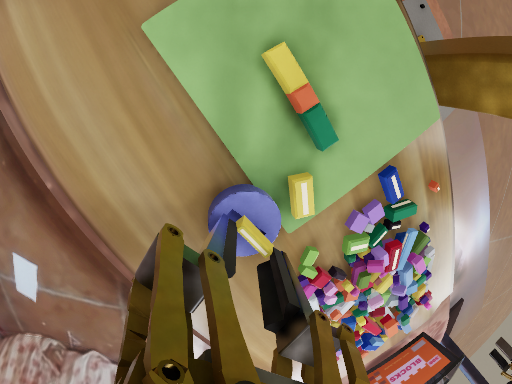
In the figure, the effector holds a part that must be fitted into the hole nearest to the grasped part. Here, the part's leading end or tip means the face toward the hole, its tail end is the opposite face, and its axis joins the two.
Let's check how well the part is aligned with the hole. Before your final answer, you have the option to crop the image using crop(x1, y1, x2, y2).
crop(190, 170, 290, 270)
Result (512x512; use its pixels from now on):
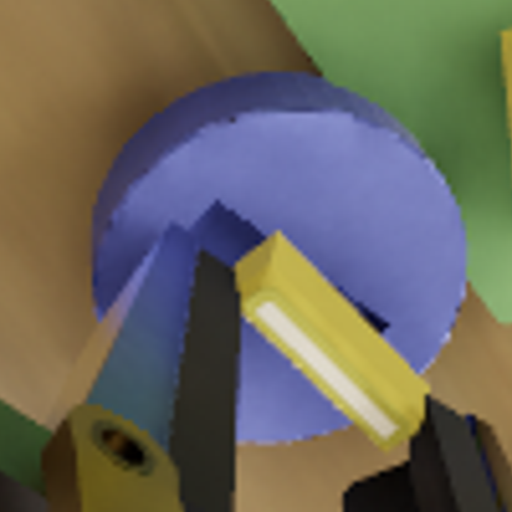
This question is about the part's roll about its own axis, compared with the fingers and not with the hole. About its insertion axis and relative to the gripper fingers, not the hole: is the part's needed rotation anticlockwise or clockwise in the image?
anticlockwise
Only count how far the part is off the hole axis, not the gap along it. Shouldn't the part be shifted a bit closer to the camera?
Yes
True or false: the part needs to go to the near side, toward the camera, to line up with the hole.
True
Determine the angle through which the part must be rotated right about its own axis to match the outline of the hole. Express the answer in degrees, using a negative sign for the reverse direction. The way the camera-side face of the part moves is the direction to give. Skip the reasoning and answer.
-6
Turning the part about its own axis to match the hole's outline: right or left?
Left
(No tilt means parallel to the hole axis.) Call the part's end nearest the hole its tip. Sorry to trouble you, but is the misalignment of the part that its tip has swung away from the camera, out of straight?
Yes
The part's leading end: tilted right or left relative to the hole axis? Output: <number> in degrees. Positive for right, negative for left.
15
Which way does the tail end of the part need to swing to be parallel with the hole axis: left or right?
Right
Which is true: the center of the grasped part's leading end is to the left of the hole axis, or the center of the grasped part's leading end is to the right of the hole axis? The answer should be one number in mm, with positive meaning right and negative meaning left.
4.4
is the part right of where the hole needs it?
yes
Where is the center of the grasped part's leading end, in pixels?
[334, 326]
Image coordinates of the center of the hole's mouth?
[285, 287]
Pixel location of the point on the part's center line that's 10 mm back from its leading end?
[329, 364]
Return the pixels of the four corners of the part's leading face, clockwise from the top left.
[235, 263], [278, 230], [429, 386], [387, 415]
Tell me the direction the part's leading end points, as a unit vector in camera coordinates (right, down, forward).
[0.06, -0.35, 0.93]
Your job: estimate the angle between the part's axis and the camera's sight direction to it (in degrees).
30
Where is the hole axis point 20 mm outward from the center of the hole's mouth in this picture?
[312, 361]
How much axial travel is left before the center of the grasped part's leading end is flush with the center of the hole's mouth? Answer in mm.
5.6 mm
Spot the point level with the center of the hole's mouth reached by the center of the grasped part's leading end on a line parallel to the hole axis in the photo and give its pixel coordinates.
[326, 307]
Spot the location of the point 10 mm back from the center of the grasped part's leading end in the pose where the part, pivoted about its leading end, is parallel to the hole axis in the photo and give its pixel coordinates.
[350, 363]
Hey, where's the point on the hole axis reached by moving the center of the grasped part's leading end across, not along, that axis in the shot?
[292, 306]
